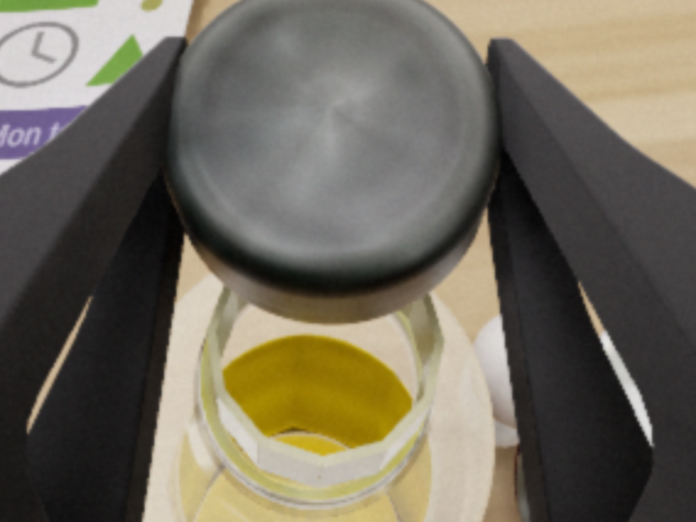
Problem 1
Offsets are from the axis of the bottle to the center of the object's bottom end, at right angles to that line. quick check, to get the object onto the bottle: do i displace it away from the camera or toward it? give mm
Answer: toward the camera, 13 mm
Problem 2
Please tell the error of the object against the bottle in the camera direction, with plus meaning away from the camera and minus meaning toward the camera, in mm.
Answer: +13 mm
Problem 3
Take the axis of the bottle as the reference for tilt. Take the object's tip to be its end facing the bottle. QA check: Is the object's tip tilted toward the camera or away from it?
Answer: The tip is tilted 8° away from the camera.
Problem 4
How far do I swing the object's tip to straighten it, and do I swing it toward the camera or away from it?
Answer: 8°, toward the camera
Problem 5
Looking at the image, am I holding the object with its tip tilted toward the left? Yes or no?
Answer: No
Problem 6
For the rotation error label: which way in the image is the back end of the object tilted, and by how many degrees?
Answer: Left, 3°
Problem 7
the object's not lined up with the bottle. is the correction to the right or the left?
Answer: to the right
